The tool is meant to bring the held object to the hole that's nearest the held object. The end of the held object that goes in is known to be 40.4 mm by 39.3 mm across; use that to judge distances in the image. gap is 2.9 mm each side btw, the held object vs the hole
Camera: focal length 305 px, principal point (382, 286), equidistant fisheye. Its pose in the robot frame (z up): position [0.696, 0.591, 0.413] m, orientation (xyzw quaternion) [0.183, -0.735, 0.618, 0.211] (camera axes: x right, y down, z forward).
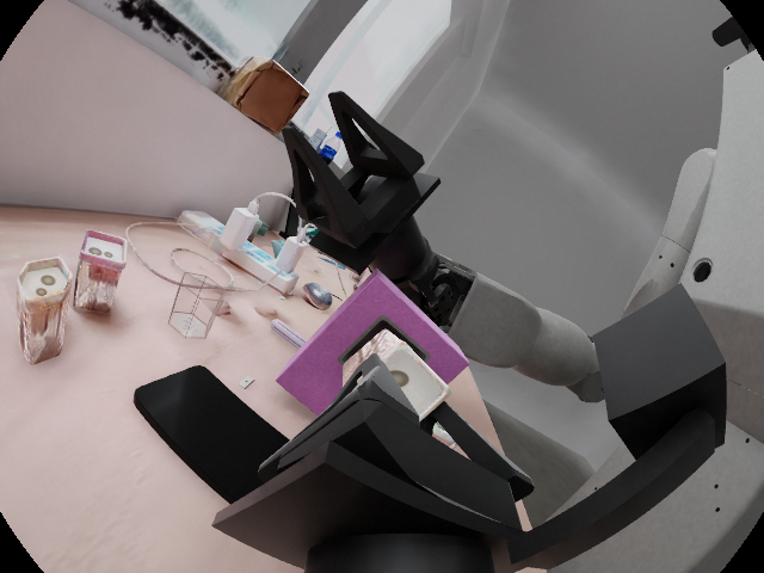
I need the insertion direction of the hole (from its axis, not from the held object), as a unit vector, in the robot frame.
[0.03, -1.00, 0.00]
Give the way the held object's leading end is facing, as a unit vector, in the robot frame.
[0.11, -0.98, -0.18]
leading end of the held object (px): (382, 365)
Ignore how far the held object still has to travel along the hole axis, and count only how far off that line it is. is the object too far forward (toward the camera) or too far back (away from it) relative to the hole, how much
too far forward, 7.4 mm
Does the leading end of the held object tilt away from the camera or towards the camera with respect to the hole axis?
away
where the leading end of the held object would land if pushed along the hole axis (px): (381, 349)
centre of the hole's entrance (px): (384, 358)
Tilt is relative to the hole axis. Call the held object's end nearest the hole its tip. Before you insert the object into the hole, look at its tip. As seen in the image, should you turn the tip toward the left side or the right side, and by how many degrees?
The right side, 10 degrees
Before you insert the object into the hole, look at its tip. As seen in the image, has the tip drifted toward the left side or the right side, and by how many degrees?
The left side, 10 degrees
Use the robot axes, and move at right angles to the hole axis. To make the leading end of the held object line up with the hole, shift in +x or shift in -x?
-x
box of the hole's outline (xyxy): [341, 317, 427, 395]
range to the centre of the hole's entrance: 22.8 cm
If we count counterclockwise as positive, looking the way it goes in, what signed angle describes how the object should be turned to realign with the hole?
6°
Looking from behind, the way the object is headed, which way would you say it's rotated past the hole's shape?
Clockwise.
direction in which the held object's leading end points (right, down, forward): [-0.18, -0.08, 0.98]
